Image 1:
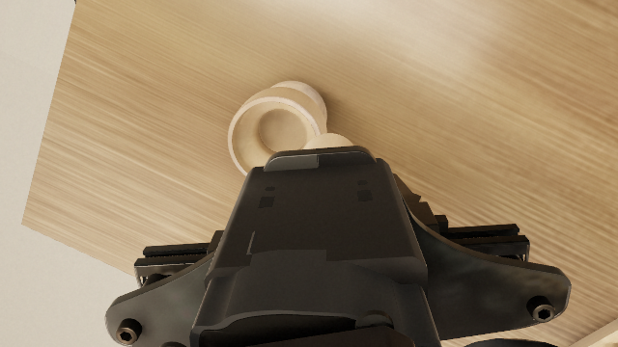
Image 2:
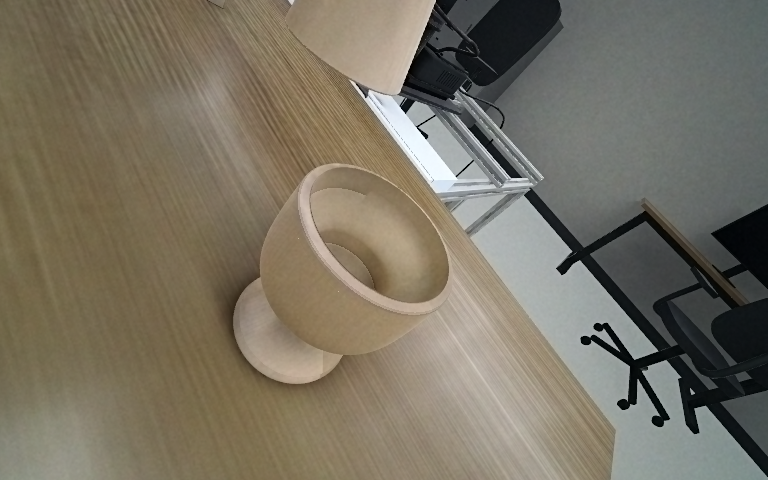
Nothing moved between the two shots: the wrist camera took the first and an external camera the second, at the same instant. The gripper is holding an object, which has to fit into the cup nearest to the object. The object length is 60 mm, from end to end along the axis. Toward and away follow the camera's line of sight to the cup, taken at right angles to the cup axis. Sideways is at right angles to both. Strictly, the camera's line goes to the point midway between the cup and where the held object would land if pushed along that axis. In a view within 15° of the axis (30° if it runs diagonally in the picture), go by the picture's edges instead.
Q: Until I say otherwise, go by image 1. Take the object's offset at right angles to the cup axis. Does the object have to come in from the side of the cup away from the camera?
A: No
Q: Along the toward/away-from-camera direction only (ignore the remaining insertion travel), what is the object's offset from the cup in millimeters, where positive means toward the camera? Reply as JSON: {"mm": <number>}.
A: {"mm": 13.2}
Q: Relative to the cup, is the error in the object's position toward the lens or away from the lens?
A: Toward the lens
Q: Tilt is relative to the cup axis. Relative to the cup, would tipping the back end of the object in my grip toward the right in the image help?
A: No
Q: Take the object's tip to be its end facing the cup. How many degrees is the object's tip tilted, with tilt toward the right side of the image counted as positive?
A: -4°
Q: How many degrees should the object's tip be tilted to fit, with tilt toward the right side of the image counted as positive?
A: 4°
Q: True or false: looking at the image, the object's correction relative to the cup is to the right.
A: False
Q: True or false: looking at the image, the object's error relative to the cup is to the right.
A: True
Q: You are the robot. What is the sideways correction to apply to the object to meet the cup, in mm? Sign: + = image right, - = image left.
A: -26.5 mm
